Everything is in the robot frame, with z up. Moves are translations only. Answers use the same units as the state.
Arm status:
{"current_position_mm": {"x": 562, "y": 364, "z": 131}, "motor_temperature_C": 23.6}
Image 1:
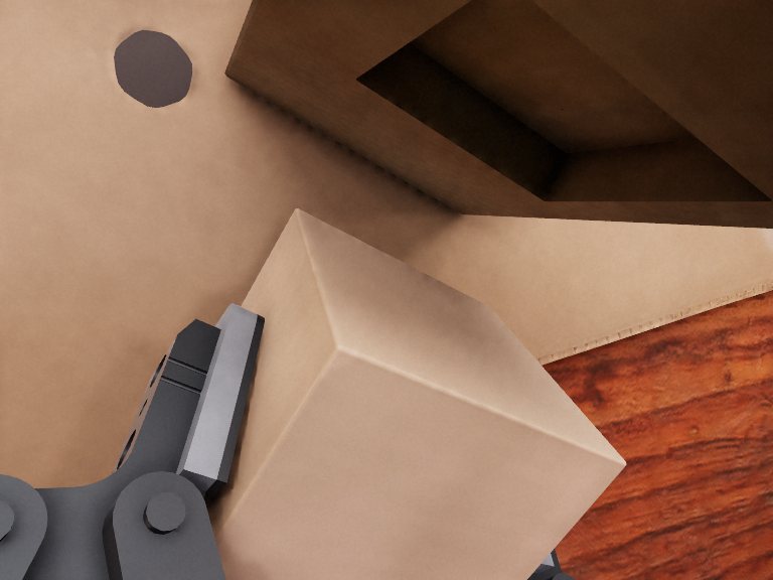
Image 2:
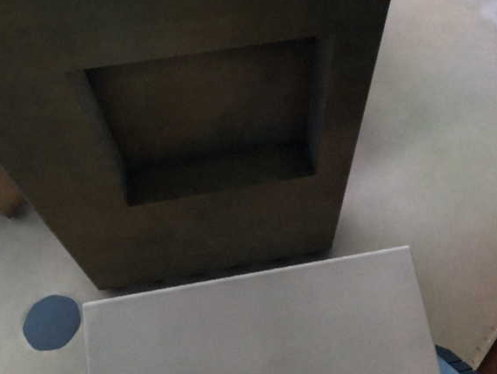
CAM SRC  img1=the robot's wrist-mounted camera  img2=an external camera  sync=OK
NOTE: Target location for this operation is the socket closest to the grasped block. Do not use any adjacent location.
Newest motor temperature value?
23.6 C
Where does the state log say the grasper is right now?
{"x": 562, "y": 364, "z": 131}
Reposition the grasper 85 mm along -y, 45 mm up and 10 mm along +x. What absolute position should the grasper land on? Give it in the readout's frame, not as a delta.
{"x": 572, "y": 279, "z": 176}
